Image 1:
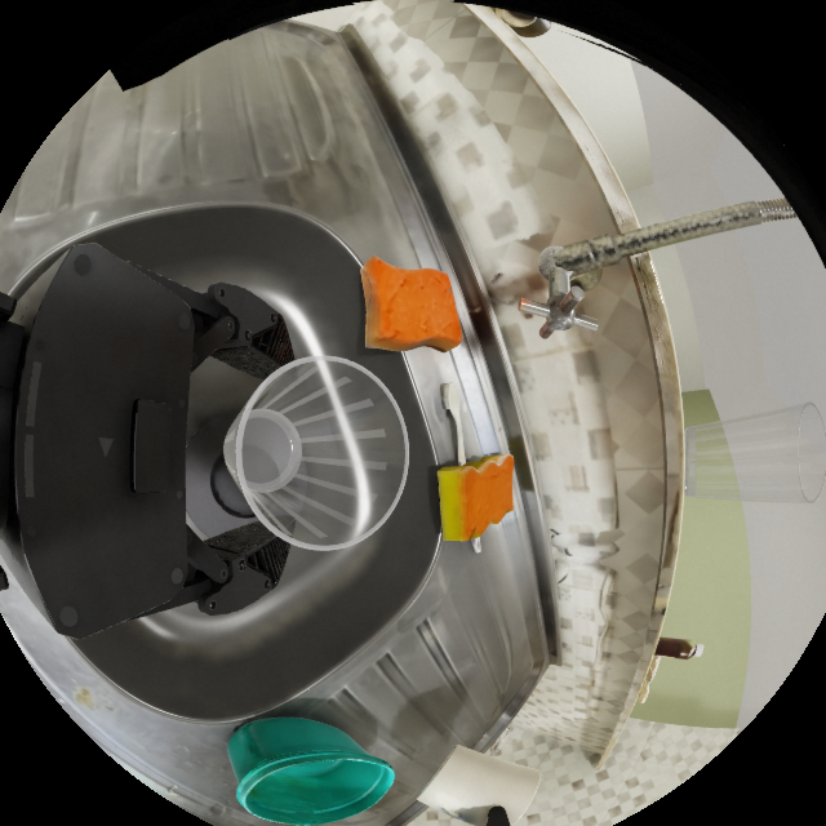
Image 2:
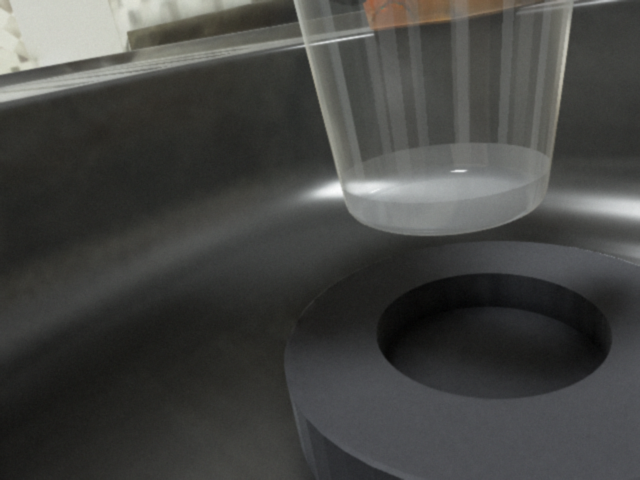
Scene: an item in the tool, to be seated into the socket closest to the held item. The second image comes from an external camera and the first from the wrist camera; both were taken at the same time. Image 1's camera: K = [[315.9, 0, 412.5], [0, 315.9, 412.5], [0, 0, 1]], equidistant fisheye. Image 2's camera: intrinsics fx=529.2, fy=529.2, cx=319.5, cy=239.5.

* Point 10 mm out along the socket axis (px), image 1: [248, 482]
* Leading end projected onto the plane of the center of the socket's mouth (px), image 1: [252, 449]
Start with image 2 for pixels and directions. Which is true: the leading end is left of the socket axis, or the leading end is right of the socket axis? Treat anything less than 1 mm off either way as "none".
Left
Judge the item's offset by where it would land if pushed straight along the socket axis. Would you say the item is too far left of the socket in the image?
Yes
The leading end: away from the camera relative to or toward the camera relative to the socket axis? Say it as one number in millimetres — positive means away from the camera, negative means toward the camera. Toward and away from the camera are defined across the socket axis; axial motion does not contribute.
26.9
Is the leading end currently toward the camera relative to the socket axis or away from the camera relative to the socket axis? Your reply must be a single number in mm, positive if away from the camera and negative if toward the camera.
26.9
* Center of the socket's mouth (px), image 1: [246, 481]
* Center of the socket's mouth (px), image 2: [486, 324]
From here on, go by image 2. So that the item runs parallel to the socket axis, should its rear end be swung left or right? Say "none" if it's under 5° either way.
none
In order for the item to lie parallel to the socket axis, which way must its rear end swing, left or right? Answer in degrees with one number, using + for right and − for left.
-0.7
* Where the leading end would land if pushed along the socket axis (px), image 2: [449, 282]
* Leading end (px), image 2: [442, 202]
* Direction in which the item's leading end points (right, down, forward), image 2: [0.15, 0.92, 0.37]
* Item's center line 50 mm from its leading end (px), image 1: [279, 451]
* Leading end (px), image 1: [260, 450]
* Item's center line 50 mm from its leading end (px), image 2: [432, 42]
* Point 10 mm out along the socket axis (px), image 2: [484, 295]
